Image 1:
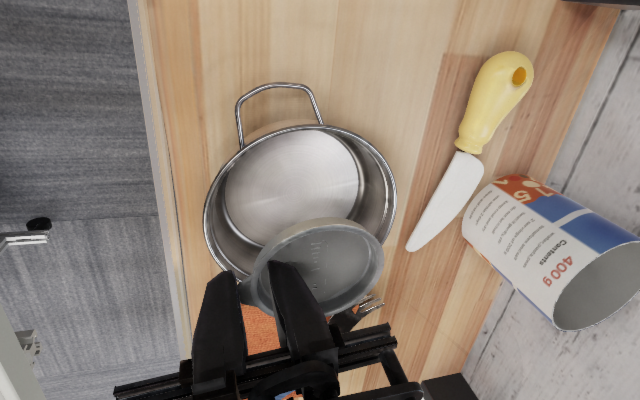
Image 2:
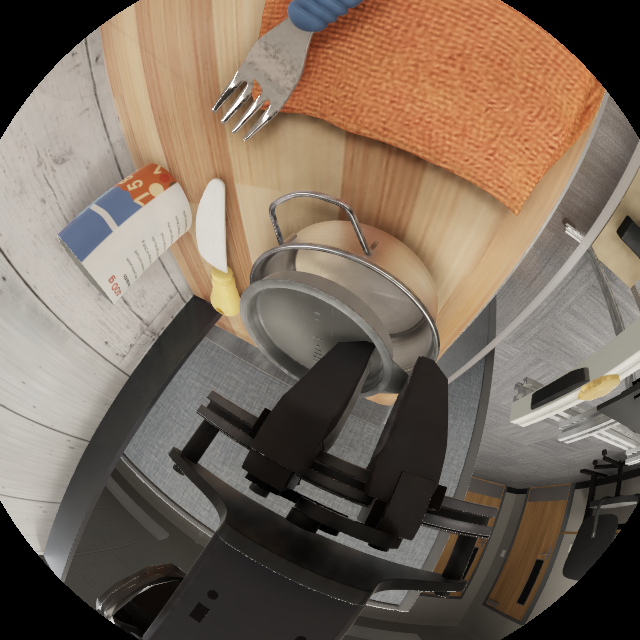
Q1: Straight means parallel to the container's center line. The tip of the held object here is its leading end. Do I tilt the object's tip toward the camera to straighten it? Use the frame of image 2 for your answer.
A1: Yes.
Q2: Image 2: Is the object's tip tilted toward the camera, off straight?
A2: No.
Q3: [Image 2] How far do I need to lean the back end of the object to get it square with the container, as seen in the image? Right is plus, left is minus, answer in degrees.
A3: 2°
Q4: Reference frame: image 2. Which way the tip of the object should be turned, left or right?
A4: It should be turned to the left.
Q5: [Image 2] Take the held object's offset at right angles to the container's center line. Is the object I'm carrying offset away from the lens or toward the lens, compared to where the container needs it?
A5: It's offset toward the lens.
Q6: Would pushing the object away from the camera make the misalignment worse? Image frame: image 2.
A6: No
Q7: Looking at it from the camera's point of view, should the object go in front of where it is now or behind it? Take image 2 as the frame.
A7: behind
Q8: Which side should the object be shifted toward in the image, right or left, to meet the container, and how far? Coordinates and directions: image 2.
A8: Right, 5.6 mm
